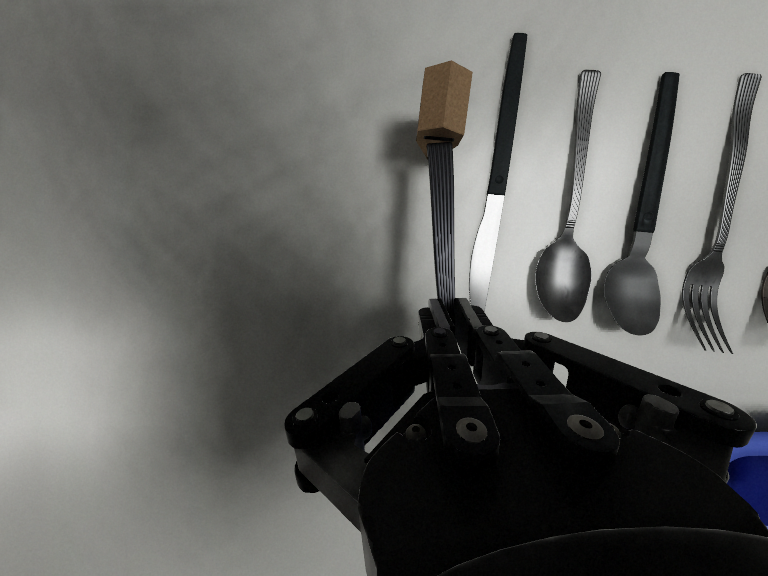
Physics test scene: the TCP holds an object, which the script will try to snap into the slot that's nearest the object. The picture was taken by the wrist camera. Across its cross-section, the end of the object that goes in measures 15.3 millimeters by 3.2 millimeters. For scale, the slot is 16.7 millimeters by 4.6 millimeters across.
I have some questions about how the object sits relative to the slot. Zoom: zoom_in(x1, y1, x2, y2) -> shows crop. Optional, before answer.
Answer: zoom_in(380, 100, 500, 220)
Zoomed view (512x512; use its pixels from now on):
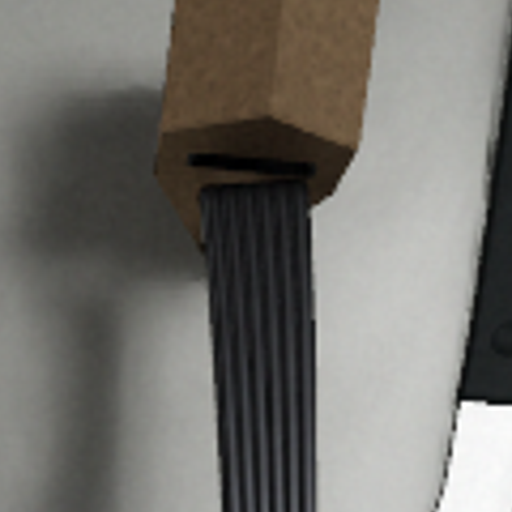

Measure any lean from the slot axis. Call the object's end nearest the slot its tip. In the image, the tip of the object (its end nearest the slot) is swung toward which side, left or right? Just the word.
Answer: left

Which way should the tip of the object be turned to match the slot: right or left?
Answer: Right

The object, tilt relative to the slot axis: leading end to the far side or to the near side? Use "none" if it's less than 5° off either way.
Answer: Far side

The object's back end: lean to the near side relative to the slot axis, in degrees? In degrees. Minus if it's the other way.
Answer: +9.0

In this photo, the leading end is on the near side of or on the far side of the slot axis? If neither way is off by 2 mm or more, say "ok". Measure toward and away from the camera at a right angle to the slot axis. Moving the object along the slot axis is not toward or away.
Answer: ok

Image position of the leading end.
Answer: [252, 182]

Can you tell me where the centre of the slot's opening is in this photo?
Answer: [251, 165]

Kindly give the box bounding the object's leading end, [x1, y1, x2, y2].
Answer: [198, 173, 306, 190]

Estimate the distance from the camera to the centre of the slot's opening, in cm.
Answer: 19.6 cm

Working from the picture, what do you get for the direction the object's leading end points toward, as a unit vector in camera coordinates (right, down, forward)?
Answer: [-0.03, -1.00, 0.06]

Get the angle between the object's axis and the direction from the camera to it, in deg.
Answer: 60.1°

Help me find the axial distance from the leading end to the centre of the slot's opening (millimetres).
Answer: 2.4 mm

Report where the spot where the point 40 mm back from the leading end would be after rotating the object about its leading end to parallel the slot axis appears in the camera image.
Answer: [216, 470]

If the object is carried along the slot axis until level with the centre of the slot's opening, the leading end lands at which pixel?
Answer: [254, 164]
